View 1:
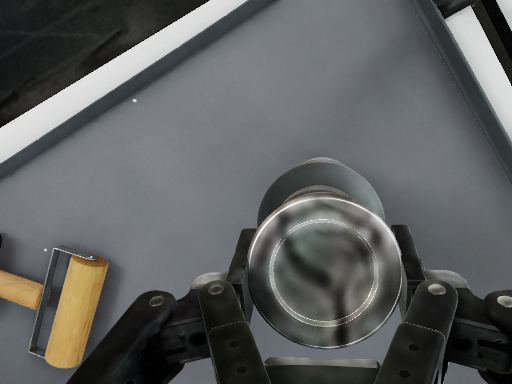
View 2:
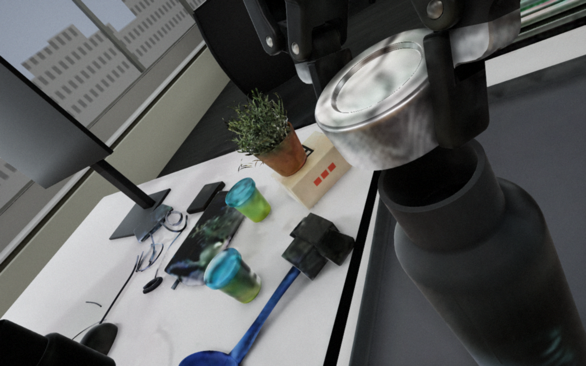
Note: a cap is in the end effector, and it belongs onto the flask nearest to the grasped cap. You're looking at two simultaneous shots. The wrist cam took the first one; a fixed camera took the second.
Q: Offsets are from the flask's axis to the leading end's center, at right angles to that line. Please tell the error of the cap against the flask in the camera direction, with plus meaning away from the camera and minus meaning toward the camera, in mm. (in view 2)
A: +3.3 mm
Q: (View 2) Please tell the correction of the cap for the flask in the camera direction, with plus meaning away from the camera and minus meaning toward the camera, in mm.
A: -3.3 mm
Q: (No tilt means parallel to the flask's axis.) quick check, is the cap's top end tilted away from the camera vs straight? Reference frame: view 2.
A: no
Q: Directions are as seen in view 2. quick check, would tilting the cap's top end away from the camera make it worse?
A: no
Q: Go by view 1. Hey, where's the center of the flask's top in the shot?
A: (318, 241)
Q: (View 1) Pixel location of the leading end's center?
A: (323, 260)
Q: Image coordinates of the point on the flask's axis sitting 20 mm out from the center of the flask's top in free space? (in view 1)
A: (318, 250)
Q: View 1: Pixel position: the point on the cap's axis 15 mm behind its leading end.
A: (323, 268)
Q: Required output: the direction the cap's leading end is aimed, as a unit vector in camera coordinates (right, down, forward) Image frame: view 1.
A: [0.15, -0.04, 0.99]
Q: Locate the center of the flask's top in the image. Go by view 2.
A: (426, 169)
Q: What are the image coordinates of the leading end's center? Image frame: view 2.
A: (400, 119)
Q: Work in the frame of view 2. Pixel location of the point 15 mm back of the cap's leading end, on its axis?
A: (383, 92)
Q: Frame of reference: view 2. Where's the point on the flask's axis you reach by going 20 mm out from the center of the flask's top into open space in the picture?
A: (408, 137)
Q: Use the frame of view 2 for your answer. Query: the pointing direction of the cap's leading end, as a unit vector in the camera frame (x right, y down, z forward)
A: [0.60, 0.61, 0.52]
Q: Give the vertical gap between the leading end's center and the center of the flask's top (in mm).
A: 28.1 mm
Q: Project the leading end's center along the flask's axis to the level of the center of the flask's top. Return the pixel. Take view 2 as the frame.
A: (425, 165)
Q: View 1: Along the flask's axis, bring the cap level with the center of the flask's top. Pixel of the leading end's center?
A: (323, 246)
